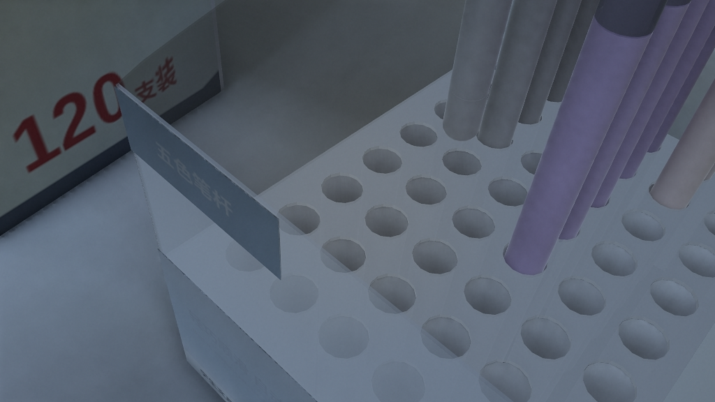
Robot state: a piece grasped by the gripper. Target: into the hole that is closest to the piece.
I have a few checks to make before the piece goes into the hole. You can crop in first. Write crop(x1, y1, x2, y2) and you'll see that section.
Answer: crop(380, 0, 580, 200)
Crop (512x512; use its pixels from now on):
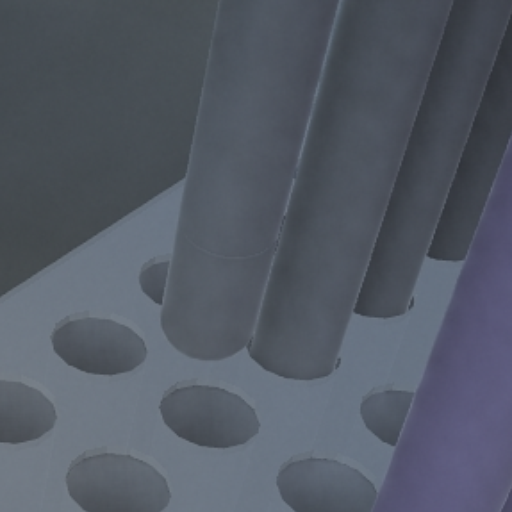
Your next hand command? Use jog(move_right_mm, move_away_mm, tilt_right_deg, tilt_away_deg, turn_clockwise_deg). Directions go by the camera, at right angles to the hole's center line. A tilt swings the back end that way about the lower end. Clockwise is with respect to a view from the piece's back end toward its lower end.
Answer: jog(2.2, 0.4, 0, 6, 0)
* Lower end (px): (204, 332)
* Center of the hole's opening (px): (210, 412)
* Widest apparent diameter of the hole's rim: 103 px
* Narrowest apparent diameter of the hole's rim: 68 px
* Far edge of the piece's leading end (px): (212, 300)
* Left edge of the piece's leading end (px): (158, 322)
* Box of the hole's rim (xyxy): [159, 378, 261, 448]
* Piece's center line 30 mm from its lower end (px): (266, 56)
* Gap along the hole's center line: 9.6 mm
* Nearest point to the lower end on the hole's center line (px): (229, 335)
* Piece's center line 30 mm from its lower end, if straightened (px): (274, 36)
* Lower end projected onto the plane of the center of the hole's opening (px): (186, 410)
